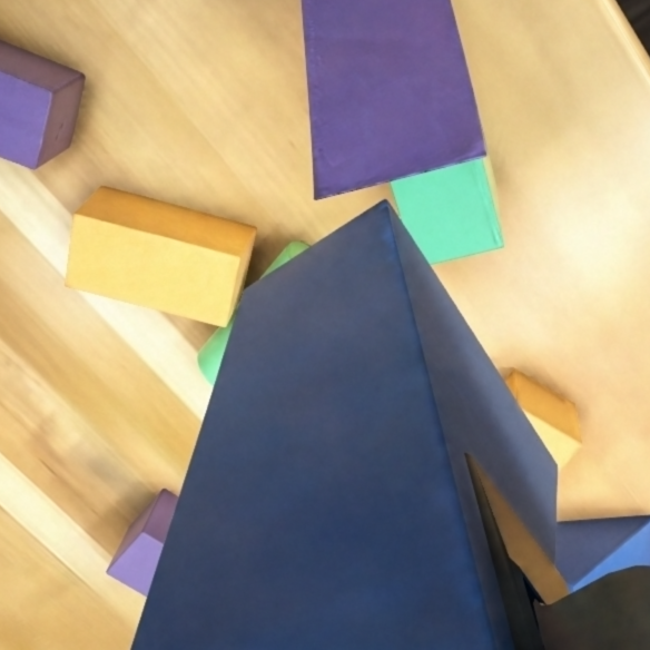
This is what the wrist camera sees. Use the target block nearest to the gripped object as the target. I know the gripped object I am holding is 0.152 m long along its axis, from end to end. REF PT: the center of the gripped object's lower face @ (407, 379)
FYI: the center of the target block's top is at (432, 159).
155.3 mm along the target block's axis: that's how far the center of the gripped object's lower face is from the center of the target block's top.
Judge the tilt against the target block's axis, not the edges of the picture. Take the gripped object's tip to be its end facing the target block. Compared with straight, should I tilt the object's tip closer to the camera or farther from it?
Closer to the camera.
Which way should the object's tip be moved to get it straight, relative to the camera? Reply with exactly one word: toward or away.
toward
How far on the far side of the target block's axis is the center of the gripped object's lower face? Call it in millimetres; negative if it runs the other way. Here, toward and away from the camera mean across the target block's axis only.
4.6
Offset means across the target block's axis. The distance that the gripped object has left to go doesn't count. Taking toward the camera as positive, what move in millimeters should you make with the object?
4.6 mm
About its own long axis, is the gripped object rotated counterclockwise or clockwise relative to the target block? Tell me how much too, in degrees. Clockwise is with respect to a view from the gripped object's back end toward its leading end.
counterclockwise, 16.3°
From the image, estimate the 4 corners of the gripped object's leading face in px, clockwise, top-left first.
(242, 286), (386, 196), (558, 465), (426, 541)
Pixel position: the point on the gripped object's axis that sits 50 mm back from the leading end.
(424, 495)
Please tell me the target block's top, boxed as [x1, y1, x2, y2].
[352, 34, 505, 270]
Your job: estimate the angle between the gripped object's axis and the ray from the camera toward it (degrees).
23.4°
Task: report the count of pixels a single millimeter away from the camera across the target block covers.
2.6
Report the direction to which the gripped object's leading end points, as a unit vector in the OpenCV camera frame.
[-0.07, -0.30, 0.95]
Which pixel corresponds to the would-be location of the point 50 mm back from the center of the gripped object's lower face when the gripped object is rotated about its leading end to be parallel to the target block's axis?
(395, 527)
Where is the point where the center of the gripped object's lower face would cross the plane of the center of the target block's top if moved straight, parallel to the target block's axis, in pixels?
(425, 170)
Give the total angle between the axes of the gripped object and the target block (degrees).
9.4°
